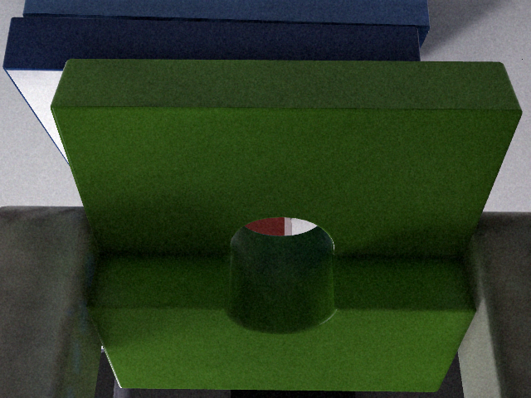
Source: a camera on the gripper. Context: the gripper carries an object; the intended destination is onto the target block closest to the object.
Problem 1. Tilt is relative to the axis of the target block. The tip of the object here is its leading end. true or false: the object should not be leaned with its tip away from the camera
true

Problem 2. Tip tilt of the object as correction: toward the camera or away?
As correction, the tip should be tilted 21.2° toward the camera.

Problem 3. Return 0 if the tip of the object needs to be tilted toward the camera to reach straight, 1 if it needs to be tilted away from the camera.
0

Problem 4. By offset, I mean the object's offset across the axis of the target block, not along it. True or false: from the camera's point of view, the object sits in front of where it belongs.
True

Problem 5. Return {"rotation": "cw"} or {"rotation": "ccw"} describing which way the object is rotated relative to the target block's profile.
{"rotation": "ccw"}

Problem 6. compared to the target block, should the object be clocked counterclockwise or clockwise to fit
clockwise

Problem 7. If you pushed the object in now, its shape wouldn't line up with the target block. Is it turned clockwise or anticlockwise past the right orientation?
It's turned anticlockwise past it.

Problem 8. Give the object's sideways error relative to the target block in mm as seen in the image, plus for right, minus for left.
+11.4 mm

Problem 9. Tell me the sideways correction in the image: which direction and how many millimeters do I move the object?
Left, 11.4 mm

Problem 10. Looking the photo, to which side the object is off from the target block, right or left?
Right
